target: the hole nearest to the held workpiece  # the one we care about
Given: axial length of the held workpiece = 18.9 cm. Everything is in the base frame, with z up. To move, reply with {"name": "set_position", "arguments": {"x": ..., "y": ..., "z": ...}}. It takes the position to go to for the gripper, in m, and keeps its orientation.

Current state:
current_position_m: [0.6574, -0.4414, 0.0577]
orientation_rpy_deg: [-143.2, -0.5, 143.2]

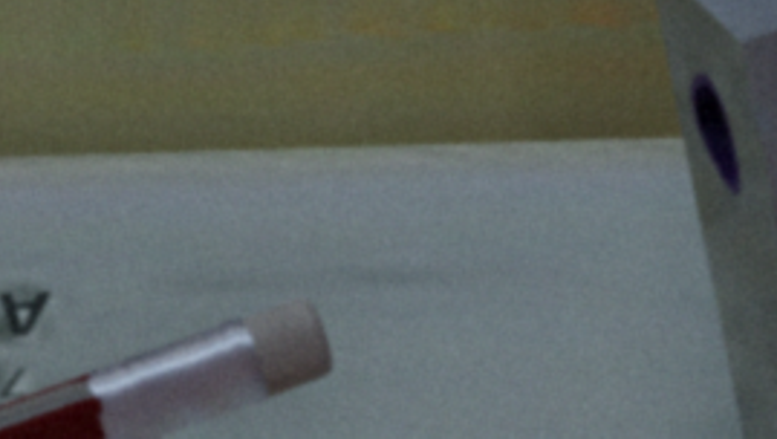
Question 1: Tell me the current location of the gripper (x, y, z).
[0.6574, -0.4414, 0.0577]
